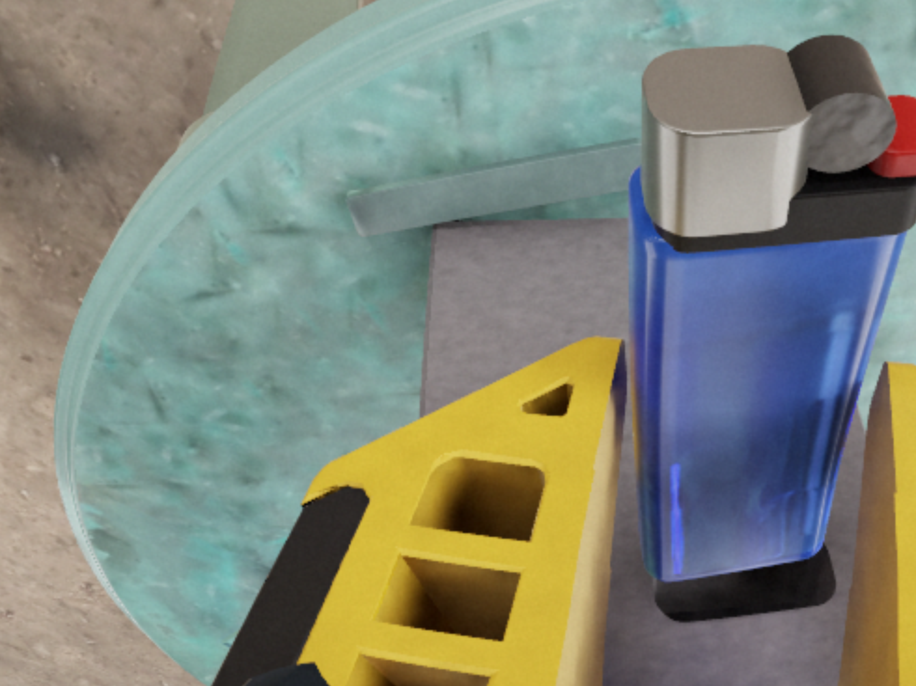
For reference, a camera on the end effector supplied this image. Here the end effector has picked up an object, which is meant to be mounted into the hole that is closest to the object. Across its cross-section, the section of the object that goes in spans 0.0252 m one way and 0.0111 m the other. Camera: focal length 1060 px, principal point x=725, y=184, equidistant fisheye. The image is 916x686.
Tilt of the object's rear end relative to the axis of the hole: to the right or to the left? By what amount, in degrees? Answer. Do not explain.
Left, 1 deg

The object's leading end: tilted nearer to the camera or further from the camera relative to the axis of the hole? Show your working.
If it were straight, the object would be seen about 34° from end-on
It's seen about 26° from end-on
Its rear end leans 34 - 26 = 8° nearer to the camera, so its leading end points further from the camera
Answer: Further

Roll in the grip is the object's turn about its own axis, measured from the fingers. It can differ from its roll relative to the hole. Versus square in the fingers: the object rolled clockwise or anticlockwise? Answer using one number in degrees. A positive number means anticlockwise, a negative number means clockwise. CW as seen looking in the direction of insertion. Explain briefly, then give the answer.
Across its leading end, its midline runs from x=640, y=549 to x=819, y=526
Square in the fingers, that would run from x=640, y=529 to x=821, y=546
So it's rolled about 14° anticlockwise
Answer: +14

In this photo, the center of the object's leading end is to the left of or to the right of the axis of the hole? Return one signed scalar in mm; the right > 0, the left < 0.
-2.9

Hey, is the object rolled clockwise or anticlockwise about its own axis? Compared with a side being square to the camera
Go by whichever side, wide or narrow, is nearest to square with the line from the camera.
Anticlockwise

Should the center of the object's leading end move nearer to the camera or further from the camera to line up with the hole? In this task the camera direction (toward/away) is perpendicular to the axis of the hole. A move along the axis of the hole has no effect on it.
Further

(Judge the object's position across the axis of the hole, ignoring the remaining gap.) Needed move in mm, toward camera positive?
-3.5 mm

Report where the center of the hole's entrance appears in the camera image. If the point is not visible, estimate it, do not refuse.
x=744, y=578

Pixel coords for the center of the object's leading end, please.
x=731, y=538

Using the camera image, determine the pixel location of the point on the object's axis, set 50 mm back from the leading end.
x=764, y=313

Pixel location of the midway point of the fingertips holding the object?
x=753, y=365

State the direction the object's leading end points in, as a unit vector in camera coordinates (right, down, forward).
[-0.06, 0.71, 0.70]

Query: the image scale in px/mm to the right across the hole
6.7

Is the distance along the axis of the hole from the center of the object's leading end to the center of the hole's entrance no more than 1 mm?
No

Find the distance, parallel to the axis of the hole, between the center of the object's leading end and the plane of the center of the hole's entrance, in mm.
15.1 mm

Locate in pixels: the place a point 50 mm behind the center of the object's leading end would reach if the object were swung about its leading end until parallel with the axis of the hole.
x=781, y=269
